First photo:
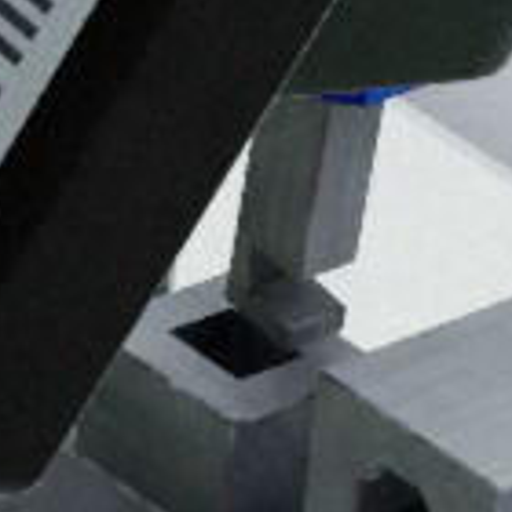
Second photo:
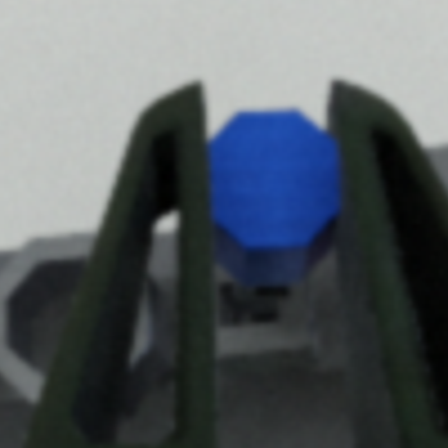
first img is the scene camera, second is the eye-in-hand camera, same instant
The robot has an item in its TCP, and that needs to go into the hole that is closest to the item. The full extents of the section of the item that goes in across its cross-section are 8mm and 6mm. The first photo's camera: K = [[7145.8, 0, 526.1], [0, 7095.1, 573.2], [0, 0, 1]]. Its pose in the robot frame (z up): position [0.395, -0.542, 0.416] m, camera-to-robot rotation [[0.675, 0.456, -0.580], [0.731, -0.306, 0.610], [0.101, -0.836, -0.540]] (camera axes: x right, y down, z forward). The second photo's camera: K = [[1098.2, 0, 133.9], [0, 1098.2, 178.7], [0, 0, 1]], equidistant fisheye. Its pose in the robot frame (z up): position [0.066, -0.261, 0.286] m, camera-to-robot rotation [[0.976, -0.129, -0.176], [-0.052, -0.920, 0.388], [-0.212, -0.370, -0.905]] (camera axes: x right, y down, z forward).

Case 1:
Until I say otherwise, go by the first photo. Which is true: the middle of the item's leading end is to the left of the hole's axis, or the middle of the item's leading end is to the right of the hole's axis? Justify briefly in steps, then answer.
Lower end at (283, 315), hole at (235, 343)
Gap along the axis ≈ 3.1 mm
Pushed straight in, it lands at (279, 349)
Its miss has a component of 44.3 px right
Scale that way ≈ 12.97 px/mm
Offset = 44.3 / 12.97 = 3.4 mm
Answer: Right

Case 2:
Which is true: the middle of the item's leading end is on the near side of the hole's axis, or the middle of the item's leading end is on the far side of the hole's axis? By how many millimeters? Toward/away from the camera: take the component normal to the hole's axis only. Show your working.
The first photo: lower end at (283, 315), hole at (235, 343)
The second photo: lower end at (261, 279), hole at (247, 302)
Let g be the gap along the axis, d the offset away from the first photo's camera, and s the offset to the right in the first photo
s ≈ 3.4 mm
In the first photo it looks 2.5 mm out along the axis: 0.86 g + 0.52 d = 2.5
In the second photo it looks 2.3 mm out along the axis: 0.29 g + 0.84 d + 0.46 s = 2.3
Solving: g = 3.0 mm, d = -0.2 mm
Answer: 0.2 mm to the near side

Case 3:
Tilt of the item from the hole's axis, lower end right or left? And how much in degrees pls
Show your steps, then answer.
Lower end at (283, 315)
20 mm back along its center line: (319, 109)
If it were straight, that would be at (304, 90)
The difference has a component of 16.3 px right
At about 13.29 px/mm, that's 16.3 / 13.29 = 1.2 mm
Its top leans asin(1.2 / 20) = 3° that way, so its lower end points left
Answer: 3 degrees left

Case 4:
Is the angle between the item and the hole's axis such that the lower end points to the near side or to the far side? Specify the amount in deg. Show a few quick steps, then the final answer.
If it were straight, the item would be seen about 59° from end-on
It's seen about 52° from end-on
Its top leans 59 - 52 = 7° to the near side, so its lower end points to the far side
Answer: 7 degrees to the far side
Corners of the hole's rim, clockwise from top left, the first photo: (165, 331), (232, 306), (306, 355), (239, 381)
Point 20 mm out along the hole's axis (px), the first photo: (256, 119)
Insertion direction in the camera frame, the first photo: [-0.10, 0.84, 0.54]
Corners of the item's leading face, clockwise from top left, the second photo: (232, 260), (287, 257), (290, 297), (234, 300)
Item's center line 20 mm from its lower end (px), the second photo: (265, 237)
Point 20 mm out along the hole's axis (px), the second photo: (230, 261)
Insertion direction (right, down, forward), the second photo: [0.21, 0.37, 0.90]
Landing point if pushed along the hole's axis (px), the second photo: (263, 285)

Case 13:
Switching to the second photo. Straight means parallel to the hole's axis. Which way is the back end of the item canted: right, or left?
It's canted right.
